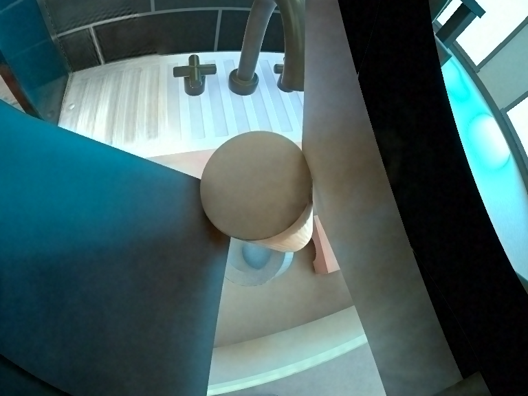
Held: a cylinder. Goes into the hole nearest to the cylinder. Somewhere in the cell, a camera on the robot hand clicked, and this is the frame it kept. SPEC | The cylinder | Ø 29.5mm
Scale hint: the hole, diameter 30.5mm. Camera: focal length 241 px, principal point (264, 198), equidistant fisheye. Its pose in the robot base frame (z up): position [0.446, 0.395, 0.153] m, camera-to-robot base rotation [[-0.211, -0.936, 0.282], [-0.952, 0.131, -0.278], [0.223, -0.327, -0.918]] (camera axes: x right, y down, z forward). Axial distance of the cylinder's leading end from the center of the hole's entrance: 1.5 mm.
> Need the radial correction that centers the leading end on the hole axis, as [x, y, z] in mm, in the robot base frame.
[-6.1, 25.2, -11.5]
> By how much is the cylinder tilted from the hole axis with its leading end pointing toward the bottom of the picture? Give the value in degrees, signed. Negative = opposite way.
1
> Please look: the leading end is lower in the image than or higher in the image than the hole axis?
Higher
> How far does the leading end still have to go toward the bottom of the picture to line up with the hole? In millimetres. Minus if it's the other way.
11.9
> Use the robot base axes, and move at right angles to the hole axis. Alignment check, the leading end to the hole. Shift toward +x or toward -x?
-x
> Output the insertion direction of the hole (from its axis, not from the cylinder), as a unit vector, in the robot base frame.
[0.00, -0.42, -0.91]
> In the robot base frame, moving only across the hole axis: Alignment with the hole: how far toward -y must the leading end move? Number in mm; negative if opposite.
-25.2
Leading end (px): (288, 228)
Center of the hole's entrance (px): (247, 248)
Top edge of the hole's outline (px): (248, 224)
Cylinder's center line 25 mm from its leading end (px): (283, 222)
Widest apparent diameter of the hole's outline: 48 px
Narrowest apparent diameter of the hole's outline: 46 px
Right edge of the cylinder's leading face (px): (312, 227)
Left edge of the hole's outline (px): (225, 248)
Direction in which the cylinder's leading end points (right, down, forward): [0.20, 0.25, 0.95]
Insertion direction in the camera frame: [0.19, 0.24, 0.95]
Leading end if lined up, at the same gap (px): (247, 248)
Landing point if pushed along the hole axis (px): (288, 228)
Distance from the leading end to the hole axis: 28.4 mm
